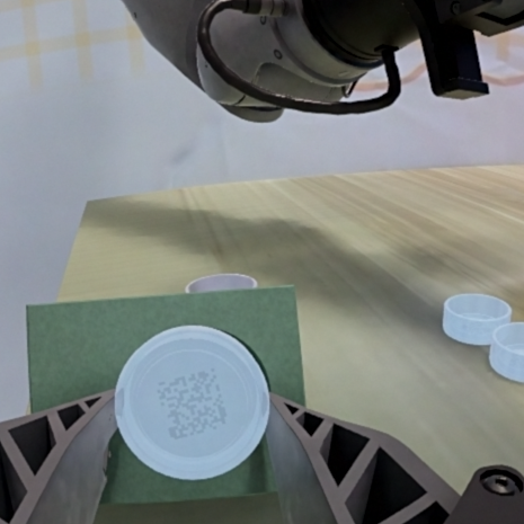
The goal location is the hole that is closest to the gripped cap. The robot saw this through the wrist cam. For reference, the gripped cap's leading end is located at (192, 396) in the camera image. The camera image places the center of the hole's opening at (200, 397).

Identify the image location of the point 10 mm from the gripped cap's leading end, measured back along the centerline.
(191, 405)
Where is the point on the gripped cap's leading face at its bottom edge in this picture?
(193, 465)
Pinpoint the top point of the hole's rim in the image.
(200, 326)
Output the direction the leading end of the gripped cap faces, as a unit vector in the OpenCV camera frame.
[-0.01, 0.02, 1.00]
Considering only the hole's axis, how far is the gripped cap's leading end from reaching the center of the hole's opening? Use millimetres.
Unclear when looking along the axis: about 0 to 11 mm. A look from the side would help.
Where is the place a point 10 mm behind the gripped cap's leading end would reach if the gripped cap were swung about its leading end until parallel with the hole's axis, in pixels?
(192, 397)
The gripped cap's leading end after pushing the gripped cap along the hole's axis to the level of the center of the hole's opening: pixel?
(193, 396)
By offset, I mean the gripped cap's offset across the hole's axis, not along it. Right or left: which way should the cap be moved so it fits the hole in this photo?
right
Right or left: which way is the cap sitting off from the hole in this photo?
left
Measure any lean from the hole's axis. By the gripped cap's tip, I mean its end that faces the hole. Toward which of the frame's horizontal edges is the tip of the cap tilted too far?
Toward the top edge
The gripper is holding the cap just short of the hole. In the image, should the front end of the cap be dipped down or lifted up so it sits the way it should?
down
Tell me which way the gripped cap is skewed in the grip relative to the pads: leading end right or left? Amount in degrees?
0 deg
